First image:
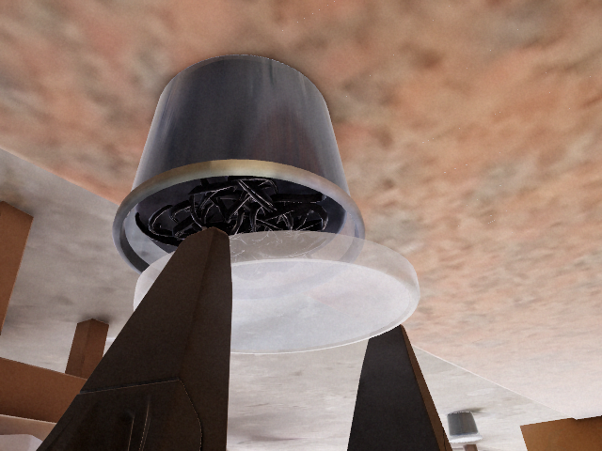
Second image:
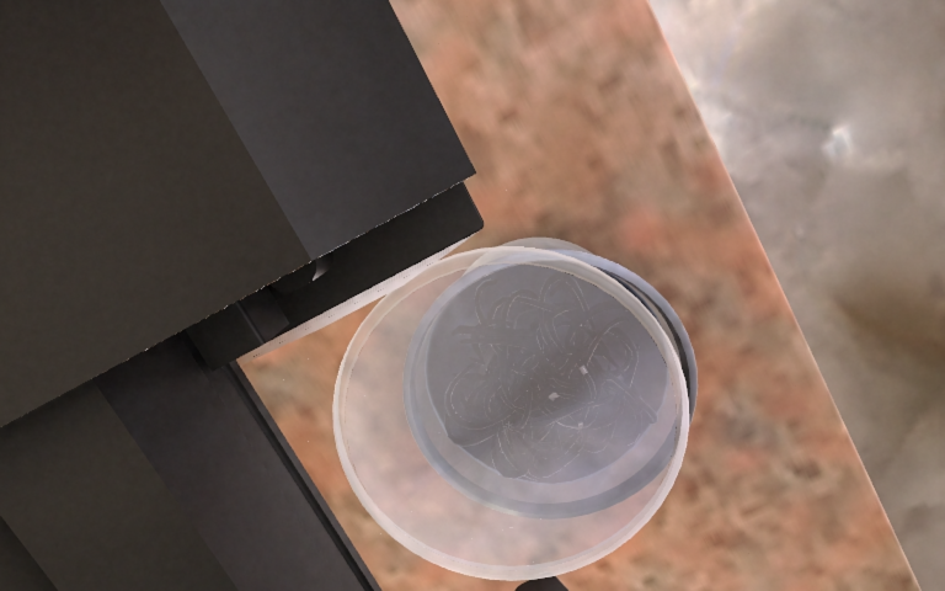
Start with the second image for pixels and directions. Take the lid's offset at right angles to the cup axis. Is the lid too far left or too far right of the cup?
left

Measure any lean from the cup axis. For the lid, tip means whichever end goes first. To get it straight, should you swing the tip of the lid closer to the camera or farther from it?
closer

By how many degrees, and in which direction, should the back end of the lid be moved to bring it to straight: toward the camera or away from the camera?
3°, away from the camera

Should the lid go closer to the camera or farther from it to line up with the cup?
Farther

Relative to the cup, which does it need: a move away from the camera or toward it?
away
